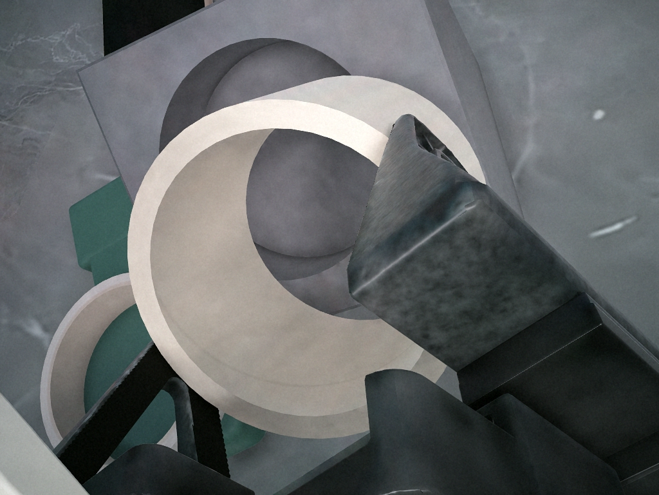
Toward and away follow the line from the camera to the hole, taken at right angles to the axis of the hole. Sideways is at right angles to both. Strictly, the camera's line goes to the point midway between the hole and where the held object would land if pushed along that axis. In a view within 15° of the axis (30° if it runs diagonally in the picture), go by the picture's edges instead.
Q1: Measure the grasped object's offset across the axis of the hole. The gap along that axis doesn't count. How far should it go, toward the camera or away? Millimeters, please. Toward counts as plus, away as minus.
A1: -27.3 mm
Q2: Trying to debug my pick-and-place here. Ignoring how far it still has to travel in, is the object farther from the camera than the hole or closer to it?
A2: Closer
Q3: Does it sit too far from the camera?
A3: No.
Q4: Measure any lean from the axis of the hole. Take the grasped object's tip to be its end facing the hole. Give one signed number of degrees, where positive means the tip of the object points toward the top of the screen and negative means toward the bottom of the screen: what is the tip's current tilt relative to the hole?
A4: 3
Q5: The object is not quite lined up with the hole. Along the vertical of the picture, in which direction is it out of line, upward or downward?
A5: Downward
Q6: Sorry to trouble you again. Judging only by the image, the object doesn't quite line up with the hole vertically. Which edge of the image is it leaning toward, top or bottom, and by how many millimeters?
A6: Bottom, 26.4 mm
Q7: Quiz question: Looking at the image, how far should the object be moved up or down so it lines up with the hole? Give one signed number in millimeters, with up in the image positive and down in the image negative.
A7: +26.4 mm
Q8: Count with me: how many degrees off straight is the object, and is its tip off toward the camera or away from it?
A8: 3 degrees, toward the camera.
